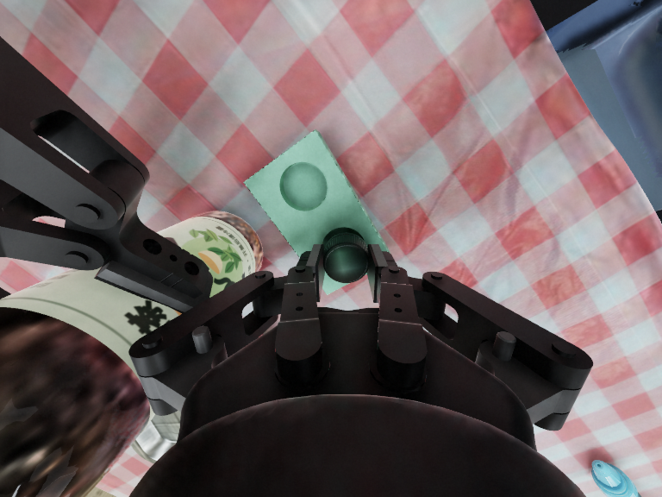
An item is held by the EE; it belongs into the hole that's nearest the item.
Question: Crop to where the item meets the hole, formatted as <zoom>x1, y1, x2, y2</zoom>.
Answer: <zoom>290, 210, 390, 310</zoom>
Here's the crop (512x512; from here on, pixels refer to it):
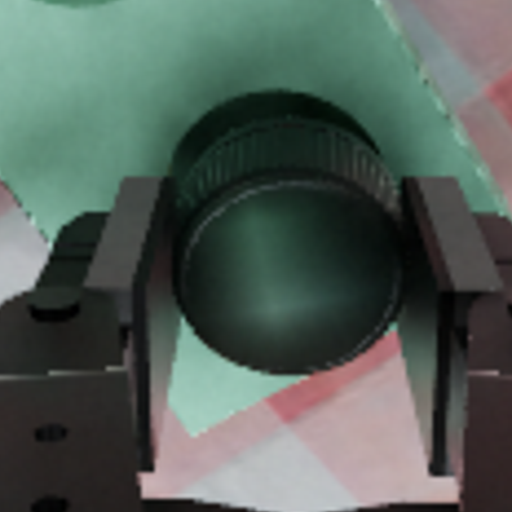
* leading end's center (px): (288, 218)
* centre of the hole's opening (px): (276, 197)
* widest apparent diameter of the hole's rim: 224 px
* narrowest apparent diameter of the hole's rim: 206 px
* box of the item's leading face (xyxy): [179, 116, 399, 313]
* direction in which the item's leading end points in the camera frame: [0.05, -0.43, 0.90]
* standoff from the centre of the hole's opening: 3.0 mm
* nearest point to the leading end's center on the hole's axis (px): (276, 205)
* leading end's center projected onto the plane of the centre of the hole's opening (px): (288, 209)

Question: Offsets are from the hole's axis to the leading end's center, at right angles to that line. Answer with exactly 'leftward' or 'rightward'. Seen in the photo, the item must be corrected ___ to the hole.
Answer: leftward

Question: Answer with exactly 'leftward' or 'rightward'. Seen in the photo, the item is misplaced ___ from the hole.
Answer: rightward

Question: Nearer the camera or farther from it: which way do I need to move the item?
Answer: Nearer the camera.

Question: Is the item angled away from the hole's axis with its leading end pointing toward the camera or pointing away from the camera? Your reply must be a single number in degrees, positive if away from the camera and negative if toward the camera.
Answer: -3
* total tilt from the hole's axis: 3°
